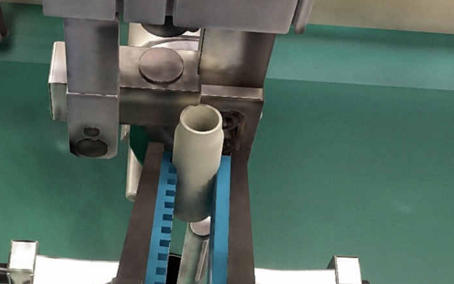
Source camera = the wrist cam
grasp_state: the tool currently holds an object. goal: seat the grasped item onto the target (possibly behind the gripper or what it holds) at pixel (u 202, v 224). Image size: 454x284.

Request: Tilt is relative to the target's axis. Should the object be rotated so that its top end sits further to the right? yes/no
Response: yes

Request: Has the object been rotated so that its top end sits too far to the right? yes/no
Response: no

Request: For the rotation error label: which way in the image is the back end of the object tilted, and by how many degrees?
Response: Left, 2.3°

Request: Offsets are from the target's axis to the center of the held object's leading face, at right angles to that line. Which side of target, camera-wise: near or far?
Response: Far.

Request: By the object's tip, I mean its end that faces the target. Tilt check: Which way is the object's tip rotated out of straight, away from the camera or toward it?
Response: The tip is rotated 8.9° toward the camera.

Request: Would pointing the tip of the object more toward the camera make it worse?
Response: Yes

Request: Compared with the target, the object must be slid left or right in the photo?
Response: Right
